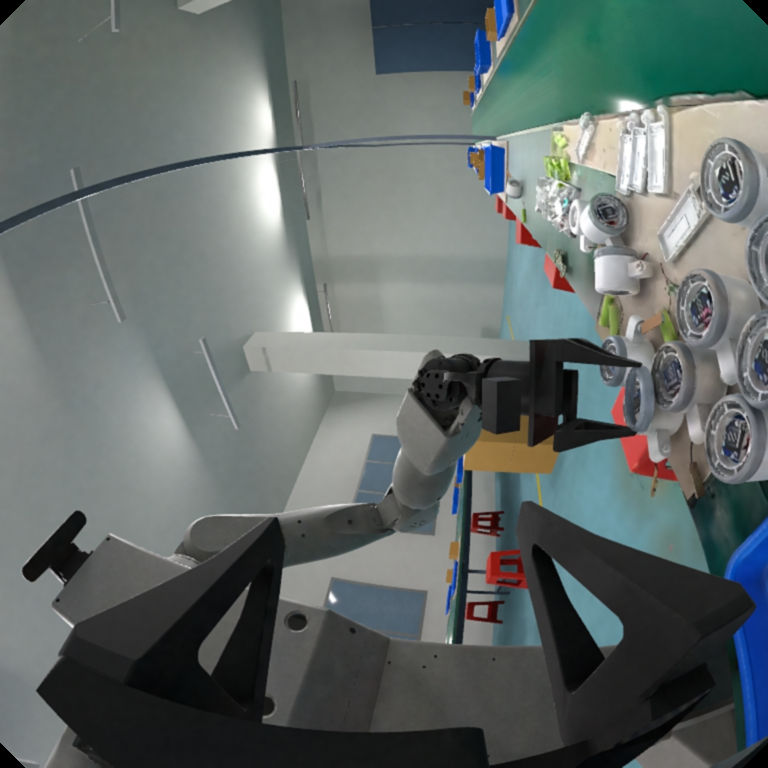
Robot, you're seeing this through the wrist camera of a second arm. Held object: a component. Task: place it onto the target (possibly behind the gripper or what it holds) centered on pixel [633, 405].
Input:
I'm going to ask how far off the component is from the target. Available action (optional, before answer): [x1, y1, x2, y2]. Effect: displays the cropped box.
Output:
[600, 330, 740, 470]
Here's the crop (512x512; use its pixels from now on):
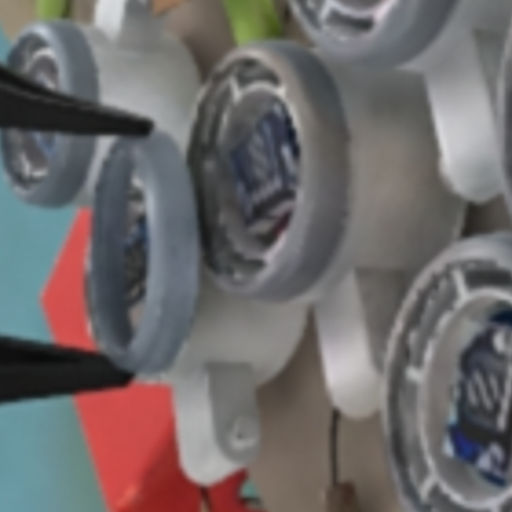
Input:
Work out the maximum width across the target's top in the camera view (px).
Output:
191 px
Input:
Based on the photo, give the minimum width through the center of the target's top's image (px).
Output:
86 px
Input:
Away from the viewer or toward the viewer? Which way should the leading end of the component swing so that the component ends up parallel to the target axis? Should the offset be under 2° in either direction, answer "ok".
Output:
away
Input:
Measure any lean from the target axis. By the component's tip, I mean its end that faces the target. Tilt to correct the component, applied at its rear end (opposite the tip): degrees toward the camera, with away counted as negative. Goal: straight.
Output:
11°
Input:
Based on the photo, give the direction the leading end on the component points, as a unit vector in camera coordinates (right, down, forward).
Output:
[0.93, 0.00, -0.36]
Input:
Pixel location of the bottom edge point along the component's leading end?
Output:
(155, 373)
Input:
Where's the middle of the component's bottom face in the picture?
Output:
(158, 251)
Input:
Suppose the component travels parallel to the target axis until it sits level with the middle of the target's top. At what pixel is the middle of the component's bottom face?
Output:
(184, 253)
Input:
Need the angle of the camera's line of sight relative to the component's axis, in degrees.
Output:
70°
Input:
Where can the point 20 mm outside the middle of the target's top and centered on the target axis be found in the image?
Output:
(62, 272)
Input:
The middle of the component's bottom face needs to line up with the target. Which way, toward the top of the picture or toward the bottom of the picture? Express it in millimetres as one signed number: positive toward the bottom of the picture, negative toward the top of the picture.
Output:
6.6
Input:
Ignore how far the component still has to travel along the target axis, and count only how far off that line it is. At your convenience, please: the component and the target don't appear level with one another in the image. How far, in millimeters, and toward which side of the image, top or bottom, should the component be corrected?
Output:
Toward the bottom, 6.6 mm
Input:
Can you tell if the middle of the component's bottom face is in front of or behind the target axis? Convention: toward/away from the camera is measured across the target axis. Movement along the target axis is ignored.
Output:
in front
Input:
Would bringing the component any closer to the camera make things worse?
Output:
Yes
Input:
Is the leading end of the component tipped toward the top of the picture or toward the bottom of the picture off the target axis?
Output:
up
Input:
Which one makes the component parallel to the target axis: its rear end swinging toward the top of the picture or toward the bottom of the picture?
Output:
up
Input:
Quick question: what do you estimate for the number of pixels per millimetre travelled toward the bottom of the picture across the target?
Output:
3.7
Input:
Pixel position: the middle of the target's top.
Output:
(123, 275)
